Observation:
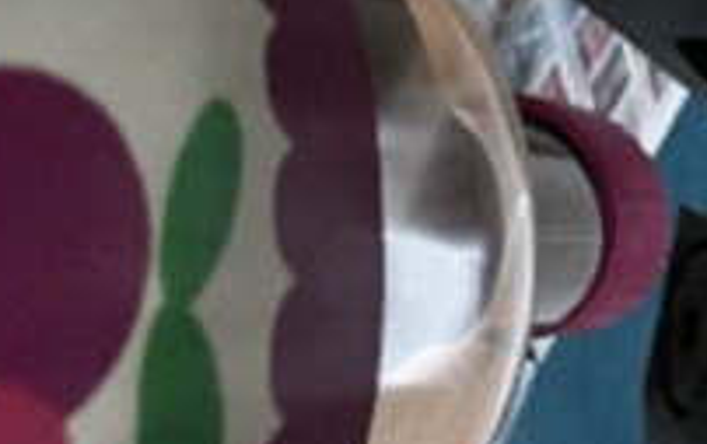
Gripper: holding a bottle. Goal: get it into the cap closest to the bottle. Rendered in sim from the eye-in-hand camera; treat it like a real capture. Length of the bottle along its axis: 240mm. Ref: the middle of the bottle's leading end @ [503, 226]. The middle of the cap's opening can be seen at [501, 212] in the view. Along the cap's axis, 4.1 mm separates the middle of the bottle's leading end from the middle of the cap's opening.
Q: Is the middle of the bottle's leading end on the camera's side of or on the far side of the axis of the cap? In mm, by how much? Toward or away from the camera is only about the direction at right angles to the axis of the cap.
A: 2 mm to the camera's side
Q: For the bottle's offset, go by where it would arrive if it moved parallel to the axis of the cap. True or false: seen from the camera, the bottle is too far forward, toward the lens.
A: True
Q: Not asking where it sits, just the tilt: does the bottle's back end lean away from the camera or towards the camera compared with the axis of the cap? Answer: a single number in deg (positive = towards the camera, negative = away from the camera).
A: 2.4
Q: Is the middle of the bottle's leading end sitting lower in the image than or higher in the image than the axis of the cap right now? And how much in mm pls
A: 2 mm lower
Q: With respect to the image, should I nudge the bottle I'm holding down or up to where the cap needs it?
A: up
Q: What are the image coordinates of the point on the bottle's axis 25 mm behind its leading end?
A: [399, 226]
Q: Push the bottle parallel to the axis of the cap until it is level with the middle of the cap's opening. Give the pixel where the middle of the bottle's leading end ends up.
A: [518, 226]
